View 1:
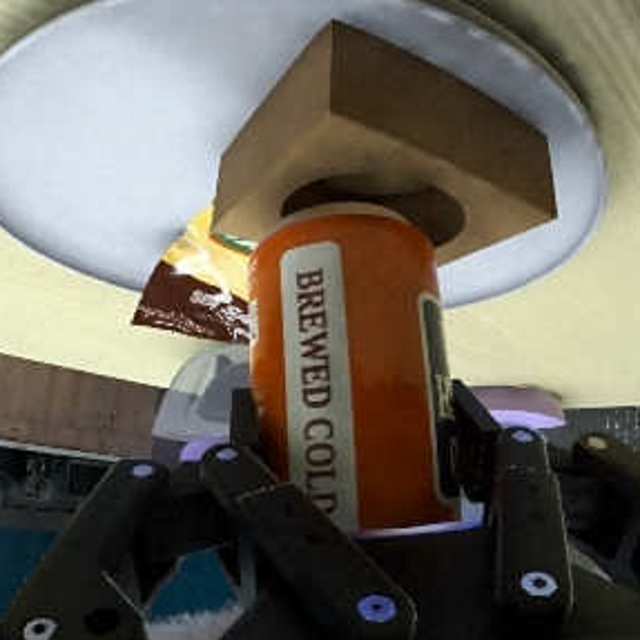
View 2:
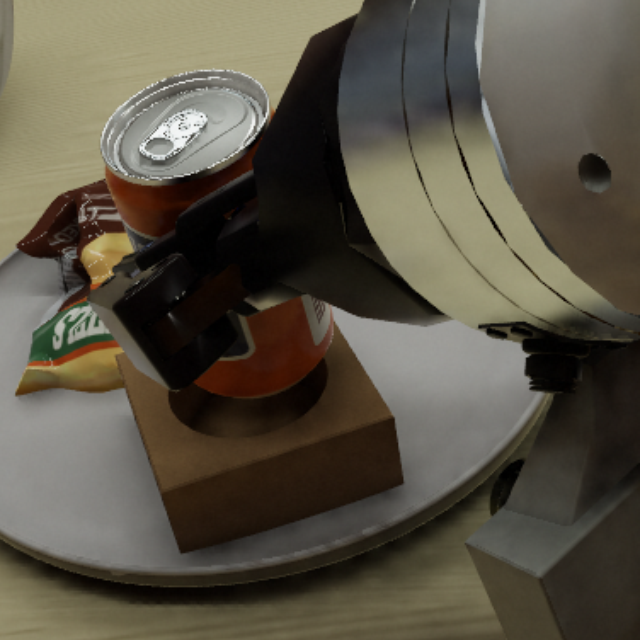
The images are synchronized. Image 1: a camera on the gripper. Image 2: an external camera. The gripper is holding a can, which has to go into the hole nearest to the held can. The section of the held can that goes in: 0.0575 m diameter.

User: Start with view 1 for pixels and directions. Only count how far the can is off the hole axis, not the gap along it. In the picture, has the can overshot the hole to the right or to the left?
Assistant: It has overshot to the left.

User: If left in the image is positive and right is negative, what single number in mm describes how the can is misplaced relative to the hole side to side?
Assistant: +10.6 mm

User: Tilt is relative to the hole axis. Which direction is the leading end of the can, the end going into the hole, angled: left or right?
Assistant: left

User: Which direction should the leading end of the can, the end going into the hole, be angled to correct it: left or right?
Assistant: right

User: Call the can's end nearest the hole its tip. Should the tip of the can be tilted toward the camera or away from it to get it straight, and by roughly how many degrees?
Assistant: Toward the camera, 2.7°

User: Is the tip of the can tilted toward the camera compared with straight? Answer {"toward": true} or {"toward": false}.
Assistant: {"toward": false}

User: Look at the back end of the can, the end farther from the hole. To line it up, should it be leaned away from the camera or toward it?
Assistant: Away

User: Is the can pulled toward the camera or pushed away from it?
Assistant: pushed

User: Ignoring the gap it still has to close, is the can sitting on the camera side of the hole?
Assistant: No
